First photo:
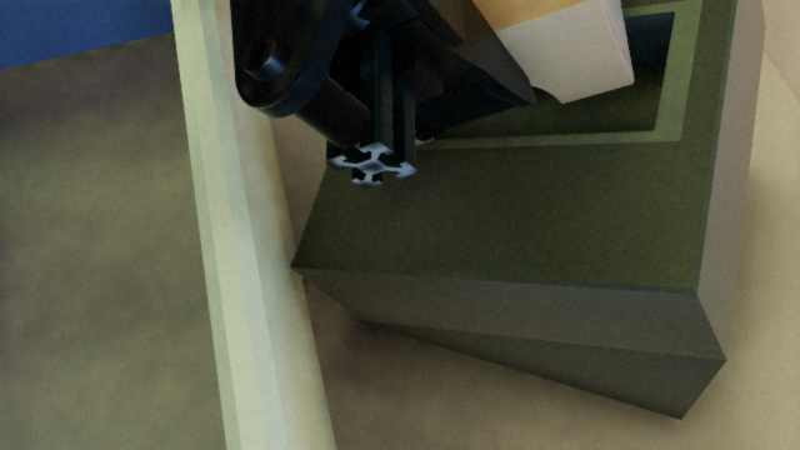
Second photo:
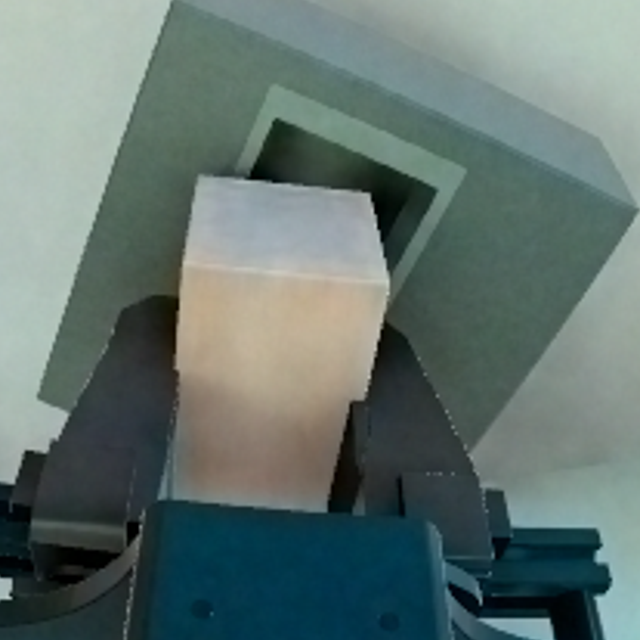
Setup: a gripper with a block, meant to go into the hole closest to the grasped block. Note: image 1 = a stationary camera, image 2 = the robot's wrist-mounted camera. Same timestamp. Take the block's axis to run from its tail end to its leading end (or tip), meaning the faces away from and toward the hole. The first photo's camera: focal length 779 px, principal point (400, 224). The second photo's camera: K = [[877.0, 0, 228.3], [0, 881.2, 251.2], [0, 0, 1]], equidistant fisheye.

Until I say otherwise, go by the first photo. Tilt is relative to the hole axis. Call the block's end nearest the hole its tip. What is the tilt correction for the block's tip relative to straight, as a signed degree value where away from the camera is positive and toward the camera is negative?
-7°
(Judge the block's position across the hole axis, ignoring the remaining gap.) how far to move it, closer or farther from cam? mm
closer, 5.1 mm
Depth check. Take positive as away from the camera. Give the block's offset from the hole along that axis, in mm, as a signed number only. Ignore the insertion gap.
+5.1
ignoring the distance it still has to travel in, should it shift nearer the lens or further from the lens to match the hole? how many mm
nearer the lens, 5.1 mm
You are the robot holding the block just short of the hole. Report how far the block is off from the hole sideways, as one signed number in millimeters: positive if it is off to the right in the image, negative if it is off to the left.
-5.0 mm
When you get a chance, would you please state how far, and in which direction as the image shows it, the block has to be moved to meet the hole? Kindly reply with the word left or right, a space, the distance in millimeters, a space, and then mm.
right 5.0 mm
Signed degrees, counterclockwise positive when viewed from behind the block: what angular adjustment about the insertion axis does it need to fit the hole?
-16
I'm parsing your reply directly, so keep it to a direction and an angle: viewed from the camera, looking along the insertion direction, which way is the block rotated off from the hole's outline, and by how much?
counterclockwise 16°
